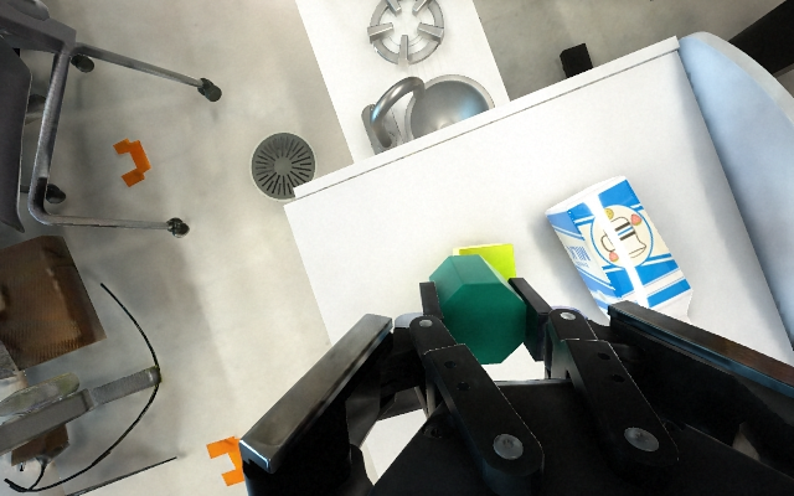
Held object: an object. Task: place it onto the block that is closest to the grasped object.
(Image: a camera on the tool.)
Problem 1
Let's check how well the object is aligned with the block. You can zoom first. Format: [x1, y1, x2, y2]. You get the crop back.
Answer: [370, 200, 550, 380]
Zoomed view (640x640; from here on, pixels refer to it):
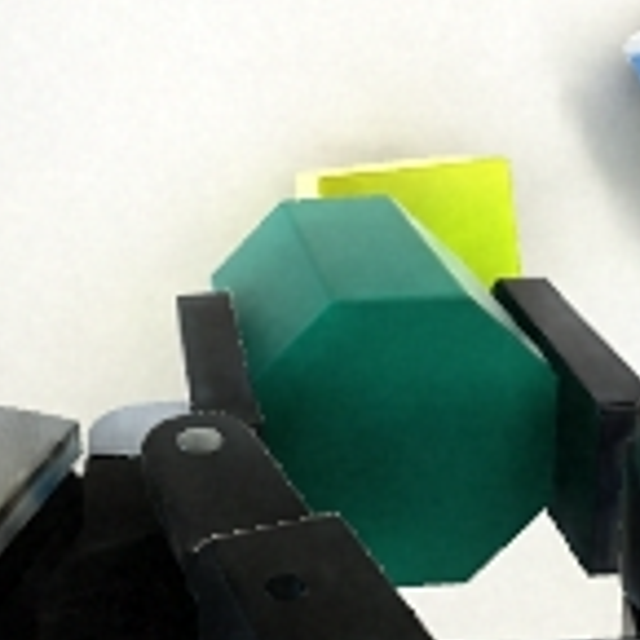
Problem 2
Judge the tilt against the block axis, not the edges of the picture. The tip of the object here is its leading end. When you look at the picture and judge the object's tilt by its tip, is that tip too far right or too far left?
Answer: The tip is too far left.
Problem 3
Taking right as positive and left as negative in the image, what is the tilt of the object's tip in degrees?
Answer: -6°
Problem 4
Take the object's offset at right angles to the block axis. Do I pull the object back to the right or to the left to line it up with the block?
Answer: right
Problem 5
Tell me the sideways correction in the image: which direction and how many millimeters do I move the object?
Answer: Right, 14.0 mm
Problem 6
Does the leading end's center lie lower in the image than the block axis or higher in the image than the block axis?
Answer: Lower
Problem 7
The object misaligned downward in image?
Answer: Yes
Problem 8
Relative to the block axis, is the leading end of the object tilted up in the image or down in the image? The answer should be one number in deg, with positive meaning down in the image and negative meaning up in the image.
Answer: -15
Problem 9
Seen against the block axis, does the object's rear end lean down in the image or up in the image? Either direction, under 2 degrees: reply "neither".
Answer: Down
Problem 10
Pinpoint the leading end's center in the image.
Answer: [337, 318]
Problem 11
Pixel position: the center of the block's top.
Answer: [422, 259]
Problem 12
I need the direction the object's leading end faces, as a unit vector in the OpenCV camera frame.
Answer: [-0.01, -0.27, 0.96]
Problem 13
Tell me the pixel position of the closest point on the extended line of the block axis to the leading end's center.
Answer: [434, 266]
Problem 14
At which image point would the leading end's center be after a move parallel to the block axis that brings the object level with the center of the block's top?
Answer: [331, 309]
